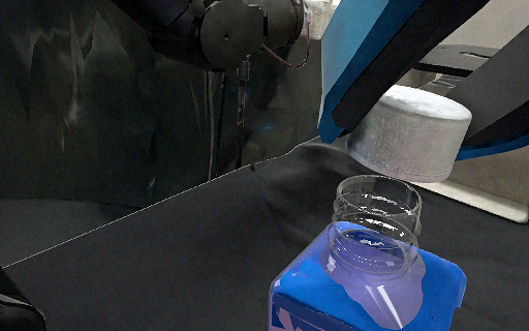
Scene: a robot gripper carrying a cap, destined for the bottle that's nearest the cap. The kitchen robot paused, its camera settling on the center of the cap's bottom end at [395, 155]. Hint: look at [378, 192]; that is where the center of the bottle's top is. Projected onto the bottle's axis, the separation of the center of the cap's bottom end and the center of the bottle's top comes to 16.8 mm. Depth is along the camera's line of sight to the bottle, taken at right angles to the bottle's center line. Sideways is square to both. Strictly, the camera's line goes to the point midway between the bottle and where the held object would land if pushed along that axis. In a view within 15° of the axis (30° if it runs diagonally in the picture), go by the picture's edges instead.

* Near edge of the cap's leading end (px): [392, 177]
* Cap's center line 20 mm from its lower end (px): [412, 108]
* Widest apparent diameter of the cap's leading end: 109 px
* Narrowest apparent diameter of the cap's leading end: 39 px
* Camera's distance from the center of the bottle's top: 15.3 cm
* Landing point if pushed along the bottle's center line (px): [388, 192]
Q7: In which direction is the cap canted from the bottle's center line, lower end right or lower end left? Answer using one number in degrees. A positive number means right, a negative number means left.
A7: -7
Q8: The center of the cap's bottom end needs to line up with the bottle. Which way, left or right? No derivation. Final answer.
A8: Left
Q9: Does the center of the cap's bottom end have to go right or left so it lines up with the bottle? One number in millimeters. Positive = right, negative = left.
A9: -4
